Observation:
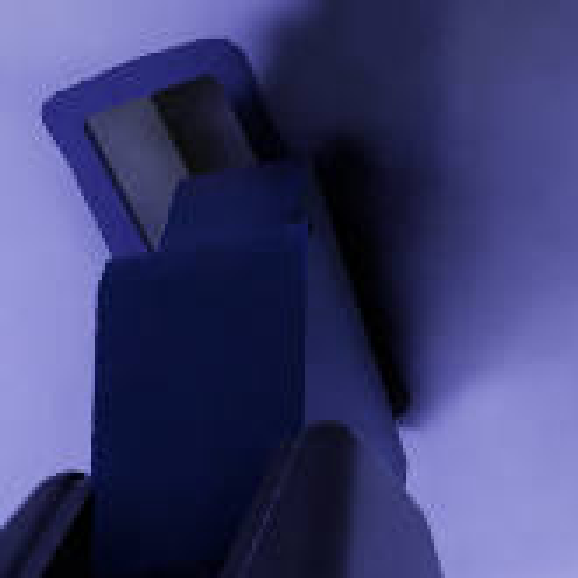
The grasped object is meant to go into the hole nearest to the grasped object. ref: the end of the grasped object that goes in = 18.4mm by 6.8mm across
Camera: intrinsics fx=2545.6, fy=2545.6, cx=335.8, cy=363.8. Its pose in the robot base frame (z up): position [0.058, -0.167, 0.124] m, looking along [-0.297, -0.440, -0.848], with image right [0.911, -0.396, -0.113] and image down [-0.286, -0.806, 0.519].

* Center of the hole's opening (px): (228, 260)
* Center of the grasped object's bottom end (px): (296, 327)
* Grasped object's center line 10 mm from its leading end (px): (270, 441)
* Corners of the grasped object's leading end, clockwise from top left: (176, 180), (309, 153), (409, 465), (283, 487)
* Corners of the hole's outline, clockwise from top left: (75, 118), (214, 68), (373, 394), (240, 435)
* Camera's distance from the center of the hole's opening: 12.7 cm
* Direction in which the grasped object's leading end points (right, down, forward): [0.10, -0.54, 0.84]
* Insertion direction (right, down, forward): [0.11, -0.52, 0.85]
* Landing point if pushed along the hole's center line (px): (301, 304)
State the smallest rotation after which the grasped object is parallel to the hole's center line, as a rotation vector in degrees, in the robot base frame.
[-1, 0, 0]
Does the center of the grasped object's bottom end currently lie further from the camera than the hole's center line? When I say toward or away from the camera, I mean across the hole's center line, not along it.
Yes
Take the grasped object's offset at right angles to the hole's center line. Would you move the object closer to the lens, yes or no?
Yes
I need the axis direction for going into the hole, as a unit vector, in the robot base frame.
[0.00, 0.00, -1.00]
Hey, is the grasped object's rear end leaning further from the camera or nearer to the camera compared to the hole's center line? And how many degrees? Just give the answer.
Further, 1 deg
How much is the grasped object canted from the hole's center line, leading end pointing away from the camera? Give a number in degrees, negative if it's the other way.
-1
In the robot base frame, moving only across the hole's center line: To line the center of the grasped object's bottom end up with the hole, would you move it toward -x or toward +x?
-x
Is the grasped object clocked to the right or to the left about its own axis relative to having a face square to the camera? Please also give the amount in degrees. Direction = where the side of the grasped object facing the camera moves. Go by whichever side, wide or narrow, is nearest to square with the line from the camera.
Left, 27 deg
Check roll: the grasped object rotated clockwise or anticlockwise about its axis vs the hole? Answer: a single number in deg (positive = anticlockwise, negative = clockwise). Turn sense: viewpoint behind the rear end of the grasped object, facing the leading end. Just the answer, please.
-8
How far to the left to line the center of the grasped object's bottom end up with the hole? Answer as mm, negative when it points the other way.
4
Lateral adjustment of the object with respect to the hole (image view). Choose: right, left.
Left
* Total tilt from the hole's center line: 1 deg
